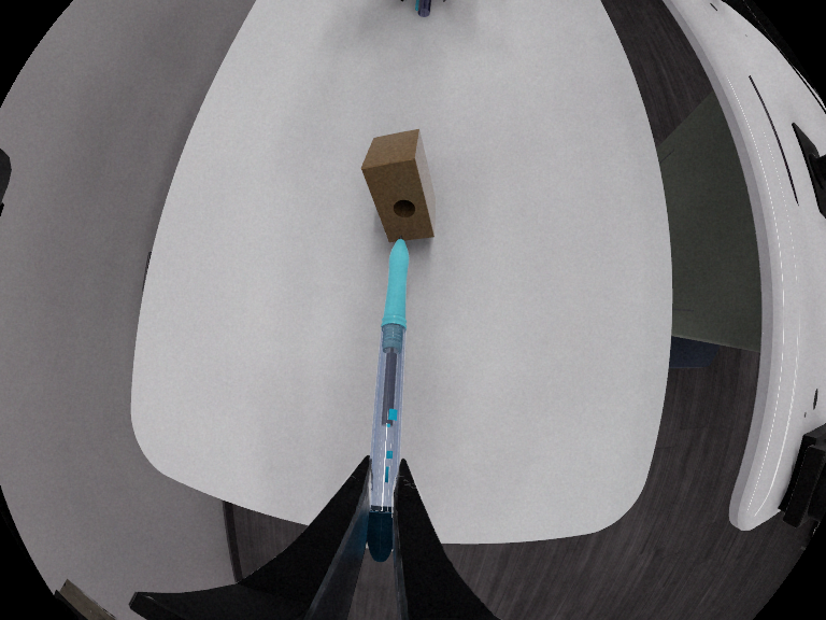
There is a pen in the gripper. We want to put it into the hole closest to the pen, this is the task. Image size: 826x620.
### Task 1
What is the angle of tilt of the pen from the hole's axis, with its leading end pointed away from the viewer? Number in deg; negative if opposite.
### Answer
-1

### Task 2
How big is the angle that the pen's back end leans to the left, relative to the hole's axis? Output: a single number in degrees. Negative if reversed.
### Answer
-2

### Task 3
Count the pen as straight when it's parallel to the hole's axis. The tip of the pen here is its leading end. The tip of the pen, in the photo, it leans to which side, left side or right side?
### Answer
left

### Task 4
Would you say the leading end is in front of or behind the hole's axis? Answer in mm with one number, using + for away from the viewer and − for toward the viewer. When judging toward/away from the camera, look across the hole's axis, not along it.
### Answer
10

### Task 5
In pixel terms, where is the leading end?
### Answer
[401, 235]

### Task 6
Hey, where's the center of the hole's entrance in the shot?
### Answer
[404, 208]

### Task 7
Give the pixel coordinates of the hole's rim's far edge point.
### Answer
[403, 217]

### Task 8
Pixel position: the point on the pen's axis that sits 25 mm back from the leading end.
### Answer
[398, 272]

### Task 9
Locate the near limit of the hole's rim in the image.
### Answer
[405, 200]

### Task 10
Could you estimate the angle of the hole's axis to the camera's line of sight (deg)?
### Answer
37

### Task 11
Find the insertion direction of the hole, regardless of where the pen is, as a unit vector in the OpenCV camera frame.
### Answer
[0.07, -0.81, 0.58]

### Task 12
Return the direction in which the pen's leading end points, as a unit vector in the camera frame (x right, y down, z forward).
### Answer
[0.03, -0.83, 0.55]

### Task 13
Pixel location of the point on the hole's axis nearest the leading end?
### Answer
[402, 220]

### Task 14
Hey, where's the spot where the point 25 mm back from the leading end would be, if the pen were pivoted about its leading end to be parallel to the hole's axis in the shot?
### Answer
[395, 271]

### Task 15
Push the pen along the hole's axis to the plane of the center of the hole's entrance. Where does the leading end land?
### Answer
[402, 223]
